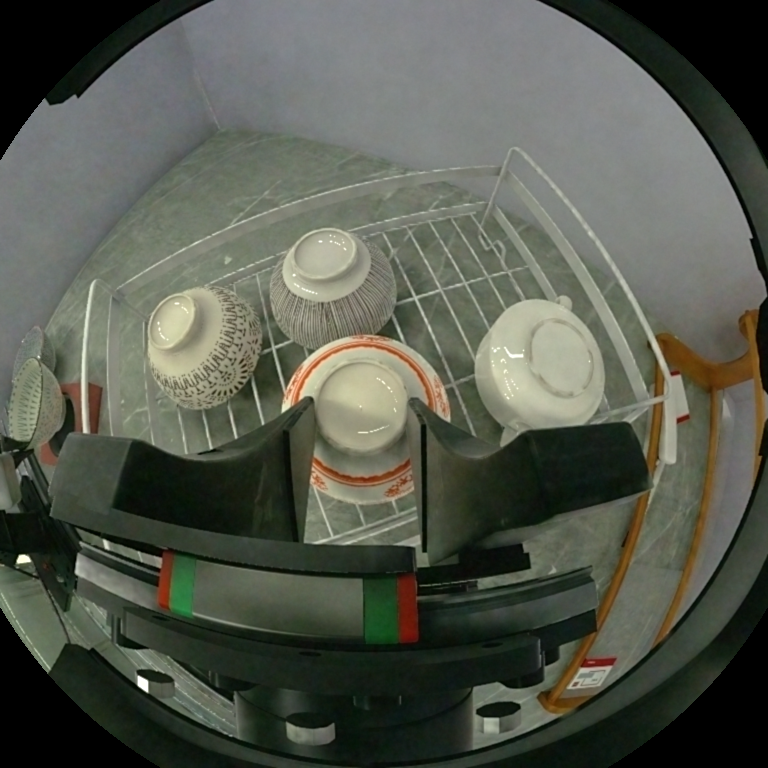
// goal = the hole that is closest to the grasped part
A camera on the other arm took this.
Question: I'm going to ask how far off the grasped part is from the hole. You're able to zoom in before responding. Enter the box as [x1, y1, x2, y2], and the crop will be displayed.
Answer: [0, 340, 140, 480]
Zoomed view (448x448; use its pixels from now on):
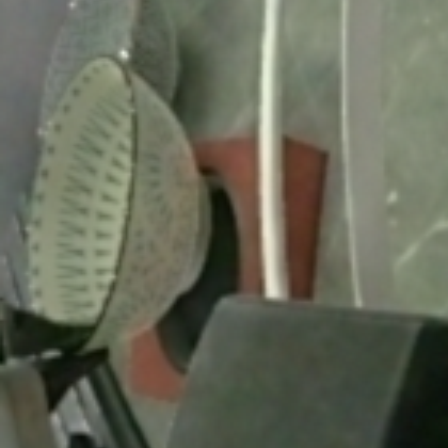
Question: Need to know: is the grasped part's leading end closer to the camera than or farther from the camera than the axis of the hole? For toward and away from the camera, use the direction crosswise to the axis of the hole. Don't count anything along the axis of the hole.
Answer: Farther
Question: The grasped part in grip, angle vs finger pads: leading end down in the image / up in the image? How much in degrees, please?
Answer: Down, 14°
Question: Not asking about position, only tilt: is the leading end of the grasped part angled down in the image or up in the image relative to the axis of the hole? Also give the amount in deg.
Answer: 0°
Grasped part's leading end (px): (183,231)
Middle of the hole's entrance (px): (193,271)
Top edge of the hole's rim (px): (208,176)
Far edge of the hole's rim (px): (155,260)
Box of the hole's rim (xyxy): [153, 176, 239, 367]
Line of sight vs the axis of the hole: 59°
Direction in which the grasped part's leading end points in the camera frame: [-0.02, 0.24, 0.97]
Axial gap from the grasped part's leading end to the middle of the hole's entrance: 1 mm
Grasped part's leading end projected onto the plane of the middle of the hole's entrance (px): (185,231)
